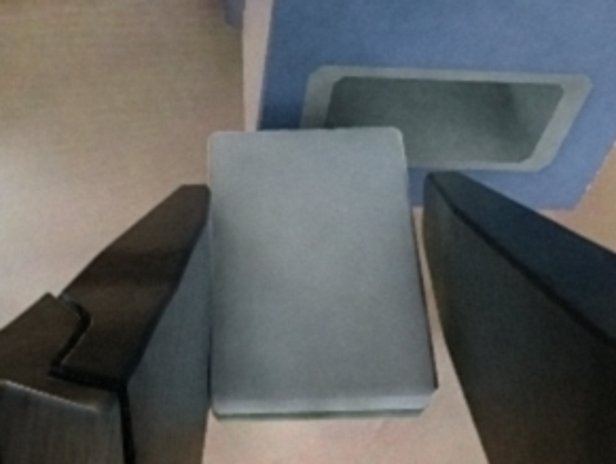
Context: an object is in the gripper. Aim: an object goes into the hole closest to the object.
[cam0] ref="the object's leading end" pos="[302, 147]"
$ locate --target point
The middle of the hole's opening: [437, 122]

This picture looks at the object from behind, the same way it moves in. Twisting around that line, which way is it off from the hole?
Counterclockwise.
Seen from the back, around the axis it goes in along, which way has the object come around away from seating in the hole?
Counterclockwise
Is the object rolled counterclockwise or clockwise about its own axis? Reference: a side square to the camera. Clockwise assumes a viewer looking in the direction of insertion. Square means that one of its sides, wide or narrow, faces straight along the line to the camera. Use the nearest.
clockwise
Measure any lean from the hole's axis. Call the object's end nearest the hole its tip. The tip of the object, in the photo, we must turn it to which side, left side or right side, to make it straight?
left
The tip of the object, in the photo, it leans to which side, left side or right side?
right
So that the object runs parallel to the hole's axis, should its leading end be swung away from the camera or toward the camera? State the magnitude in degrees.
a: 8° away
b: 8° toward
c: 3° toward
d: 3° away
a
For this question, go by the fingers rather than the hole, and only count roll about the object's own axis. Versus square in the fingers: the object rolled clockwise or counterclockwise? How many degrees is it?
0°
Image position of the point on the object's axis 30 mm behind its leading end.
[319, 373]
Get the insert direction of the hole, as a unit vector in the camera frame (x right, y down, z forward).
[-0.02, -0.73, 0.68]
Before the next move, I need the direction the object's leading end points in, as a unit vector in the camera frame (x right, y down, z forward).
[-0.02, -0.83, 0.56]
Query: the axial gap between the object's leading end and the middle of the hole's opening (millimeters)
2.7 mm
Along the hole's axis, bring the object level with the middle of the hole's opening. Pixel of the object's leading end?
[301, 132]
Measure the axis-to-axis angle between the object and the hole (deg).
8°
